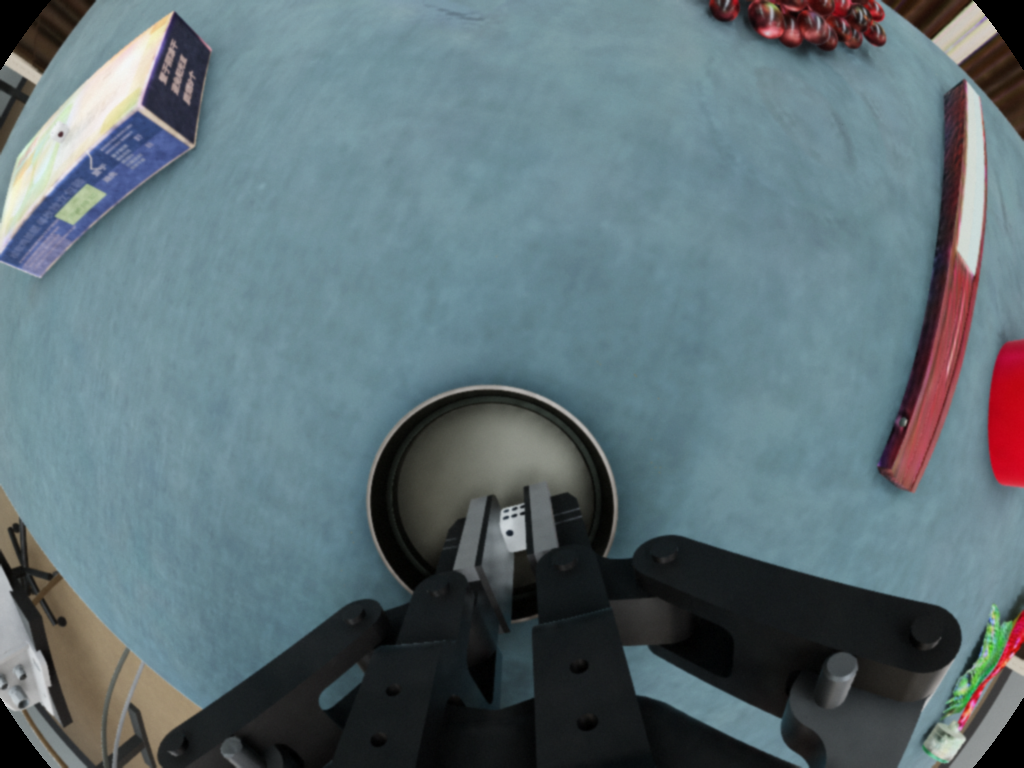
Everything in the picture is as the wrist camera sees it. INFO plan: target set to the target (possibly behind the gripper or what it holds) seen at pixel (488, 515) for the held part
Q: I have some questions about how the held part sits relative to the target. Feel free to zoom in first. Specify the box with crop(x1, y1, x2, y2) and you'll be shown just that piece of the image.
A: crop(280, 290, 750, 760)
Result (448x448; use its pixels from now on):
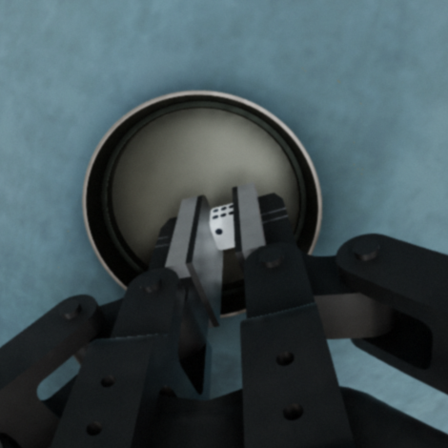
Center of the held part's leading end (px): [228, 217]
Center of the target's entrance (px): [198, 214]
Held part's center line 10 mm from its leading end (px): [228, 234]
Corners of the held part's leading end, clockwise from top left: [207, 207], [240, 199], [249, 226], [218, 234]
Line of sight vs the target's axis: 17.9°
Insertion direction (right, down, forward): [0.04, 0.02, 1.00]
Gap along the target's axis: 4 mm
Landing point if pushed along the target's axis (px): [229, 213]
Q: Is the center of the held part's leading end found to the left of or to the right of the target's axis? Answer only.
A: Right
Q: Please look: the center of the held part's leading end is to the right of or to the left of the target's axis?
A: Right
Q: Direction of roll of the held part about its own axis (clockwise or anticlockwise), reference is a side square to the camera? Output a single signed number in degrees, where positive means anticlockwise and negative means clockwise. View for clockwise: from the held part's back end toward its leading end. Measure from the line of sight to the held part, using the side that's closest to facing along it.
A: +17.7
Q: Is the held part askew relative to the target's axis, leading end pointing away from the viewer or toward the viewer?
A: Toward
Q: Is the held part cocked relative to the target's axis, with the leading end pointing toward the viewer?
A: Yes
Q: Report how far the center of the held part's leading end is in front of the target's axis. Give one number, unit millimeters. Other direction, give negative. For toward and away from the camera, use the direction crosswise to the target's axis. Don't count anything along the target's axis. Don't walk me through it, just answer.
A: +2
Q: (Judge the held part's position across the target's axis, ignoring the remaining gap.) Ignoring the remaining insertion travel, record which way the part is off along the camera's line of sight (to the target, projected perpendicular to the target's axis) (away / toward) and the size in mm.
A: Toward, 2 mm
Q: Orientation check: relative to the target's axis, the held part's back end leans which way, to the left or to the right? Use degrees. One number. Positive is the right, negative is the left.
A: +3.4
